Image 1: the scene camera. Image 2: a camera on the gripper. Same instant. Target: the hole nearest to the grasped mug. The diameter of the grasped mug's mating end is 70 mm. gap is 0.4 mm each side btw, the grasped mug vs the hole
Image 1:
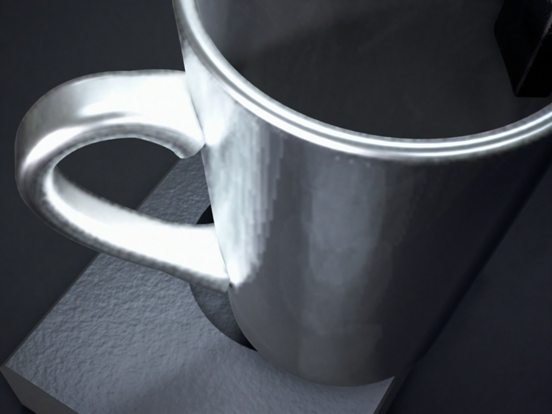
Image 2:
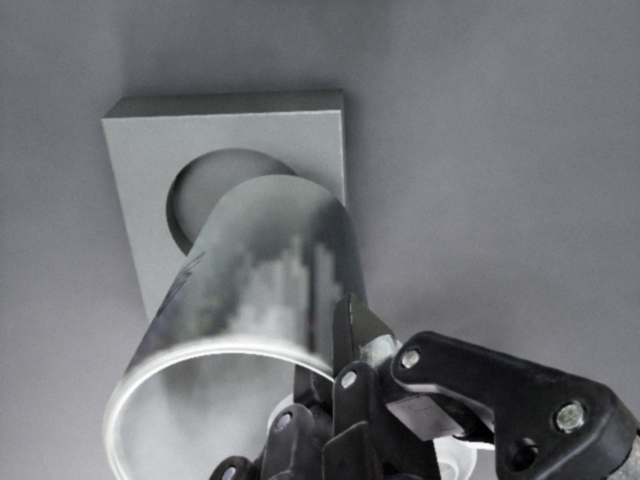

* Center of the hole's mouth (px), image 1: (293, 257)
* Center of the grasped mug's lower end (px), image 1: (338, 284)
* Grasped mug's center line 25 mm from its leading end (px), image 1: (346, 243)
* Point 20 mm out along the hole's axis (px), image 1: (295, 225)
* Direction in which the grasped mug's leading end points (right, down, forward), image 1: [-0.03, 0.54, 0.84]
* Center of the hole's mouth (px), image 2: (241, 219)
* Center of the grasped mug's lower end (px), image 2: (281, 241)
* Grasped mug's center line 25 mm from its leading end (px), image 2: (276, 271)
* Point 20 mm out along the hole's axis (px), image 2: (234, 240)
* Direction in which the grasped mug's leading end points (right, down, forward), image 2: [0.04, -0.50, 0.86]
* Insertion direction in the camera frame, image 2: [0.06, -0.50, 0.86]
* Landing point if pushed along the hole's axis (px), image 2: (284, 229)
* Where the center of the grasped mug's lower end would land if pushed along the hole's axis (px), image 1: (336, 300)

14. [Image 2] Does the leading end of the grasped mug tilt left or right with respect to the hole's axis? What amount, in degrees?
1° left

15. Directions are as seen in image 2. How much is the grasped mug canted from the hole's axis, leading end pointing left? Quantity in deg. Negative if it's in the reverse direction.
1

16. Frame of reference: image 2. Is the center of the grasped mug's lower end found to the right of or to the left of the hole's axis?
Right

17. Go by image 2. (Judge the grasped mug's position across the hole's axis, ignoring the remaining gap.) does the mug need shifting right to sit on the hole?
no
